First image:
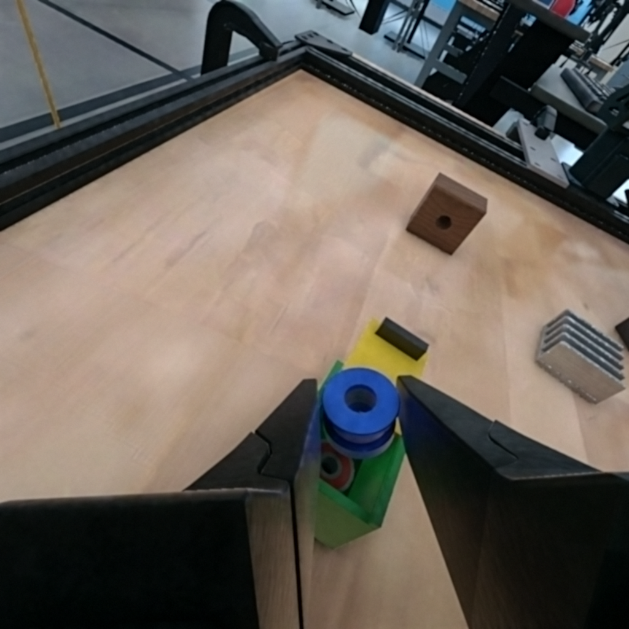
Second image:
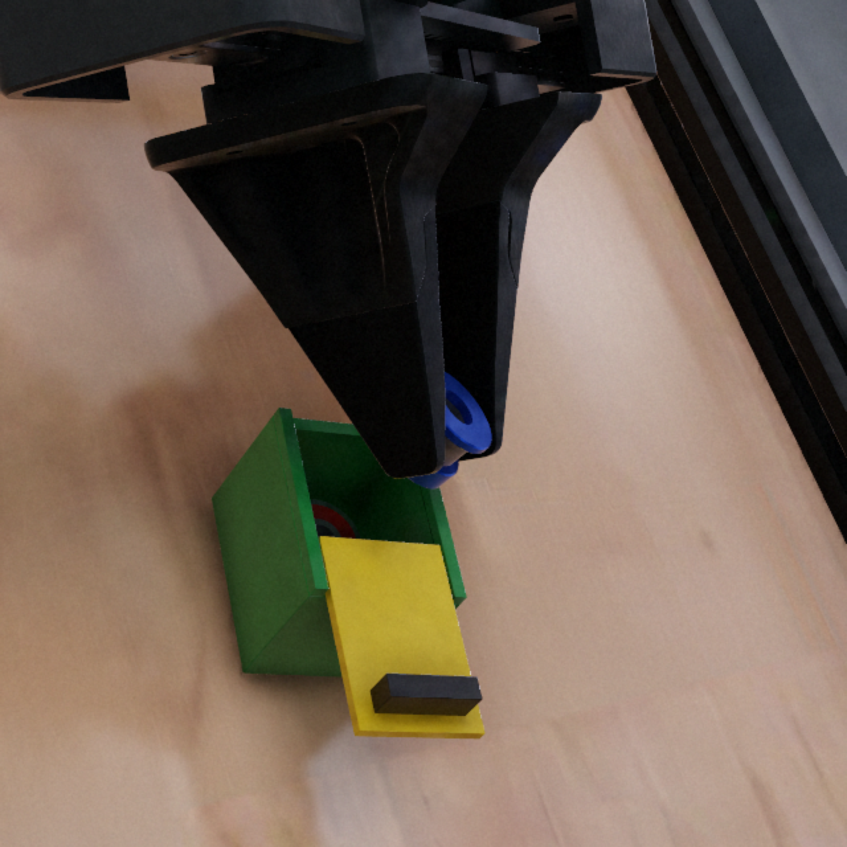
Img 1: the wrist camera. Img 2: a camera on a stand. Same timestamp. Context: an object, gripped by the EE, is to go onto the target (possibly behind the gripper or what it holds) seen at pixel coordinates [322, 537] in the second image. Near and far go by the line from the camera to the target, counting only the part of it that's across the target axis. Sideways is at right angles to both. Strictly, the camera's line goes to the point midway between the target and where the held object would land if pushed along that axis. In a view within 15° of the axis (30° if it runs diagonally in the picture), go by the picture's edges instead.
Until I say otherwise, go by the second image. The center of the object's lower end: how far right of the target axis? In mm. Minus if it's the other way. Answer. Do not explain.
1.5

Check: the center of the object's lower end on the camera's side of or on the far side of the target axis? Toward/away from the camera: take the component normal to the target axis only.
far side

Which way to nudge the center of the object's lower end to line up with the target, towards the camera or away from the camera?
towards

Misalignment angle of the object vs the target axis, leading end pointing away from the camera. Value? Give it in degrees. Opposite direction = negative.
-21

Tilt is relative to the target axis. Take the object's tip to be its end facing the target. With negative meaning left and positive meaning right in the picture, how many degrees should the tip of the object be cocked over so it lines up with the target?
10°

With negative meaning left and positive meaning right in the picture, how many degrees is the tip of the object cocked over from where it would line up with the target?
-10°
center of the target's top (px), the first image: (329, 465)
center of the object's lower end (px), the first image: (358, 424)
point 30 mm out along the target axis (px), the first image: (368, 430)
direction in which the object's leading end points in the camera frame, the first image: [0.05, 0.69, 0.72]
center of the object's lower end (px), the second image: (406, 448)
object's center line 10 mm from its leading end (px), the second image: (442, 419)
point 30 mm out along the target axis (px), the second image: (386, 459)
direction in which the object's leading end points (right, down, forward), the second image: [-0.71, 0.58, 0.39]
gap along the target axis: 32.2 mm
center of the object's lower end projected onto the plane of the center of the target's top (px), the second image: (336, 531)
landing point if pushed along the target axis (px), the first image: (318, 463)

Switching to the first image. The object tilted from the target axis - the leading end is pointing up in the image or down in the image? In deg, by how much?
3° down

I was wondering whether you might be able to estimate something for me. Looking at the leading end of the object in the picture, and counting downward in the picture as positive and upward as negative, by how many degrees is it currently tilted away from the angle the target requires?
+3°
